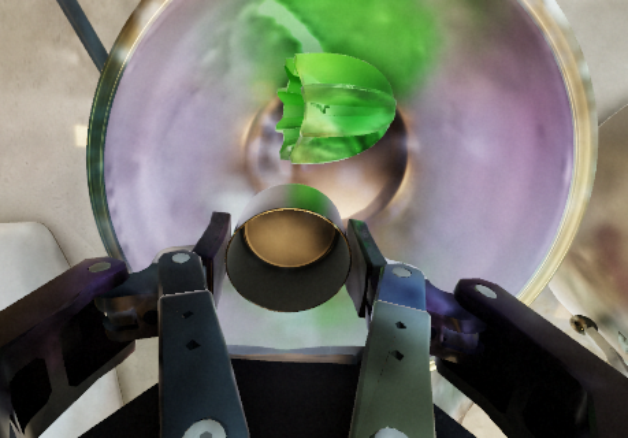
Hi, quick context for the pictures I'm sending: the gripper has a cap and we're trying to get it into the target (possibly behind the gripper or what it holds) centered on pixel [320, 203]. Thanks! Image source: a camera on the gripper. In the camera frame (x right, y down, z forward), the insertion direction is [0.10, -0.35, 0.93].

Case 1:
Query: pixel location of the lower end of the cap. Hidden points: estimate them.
(290, 229)
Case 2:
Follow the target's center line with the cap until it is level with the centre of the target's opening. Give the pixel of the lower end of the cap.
(290, 224)
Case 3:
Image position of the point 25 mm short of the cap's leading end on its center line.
(290, 262)
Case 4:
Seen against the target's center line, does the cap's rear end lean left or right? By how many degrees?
right, 5 degrees
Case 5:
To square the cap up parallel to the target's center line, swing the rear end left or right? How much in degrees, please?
left, 5 degrees
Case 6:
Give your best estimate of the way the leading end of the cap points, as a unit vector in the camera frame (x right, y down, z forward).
[0.02, -0.43, 0.90]
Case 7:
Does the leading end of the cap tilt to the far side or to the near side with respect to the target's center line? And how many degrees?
near side, 5 degrees
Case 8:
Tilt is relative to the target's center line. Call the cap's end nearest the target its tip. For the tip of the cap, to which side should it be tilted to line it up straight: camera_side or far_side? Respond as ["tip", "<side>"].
["tip", "far_side"]
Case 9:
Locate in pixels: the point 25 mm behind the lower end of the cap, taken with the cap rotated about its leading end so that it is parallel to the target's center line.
(284, 256)
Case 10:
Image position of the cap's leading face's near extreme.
(294, 180)
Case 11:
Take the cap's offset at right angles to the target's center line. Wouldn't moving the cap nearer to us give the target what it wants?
Yes
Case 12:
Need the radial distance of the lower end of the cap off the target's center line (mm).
15 mm
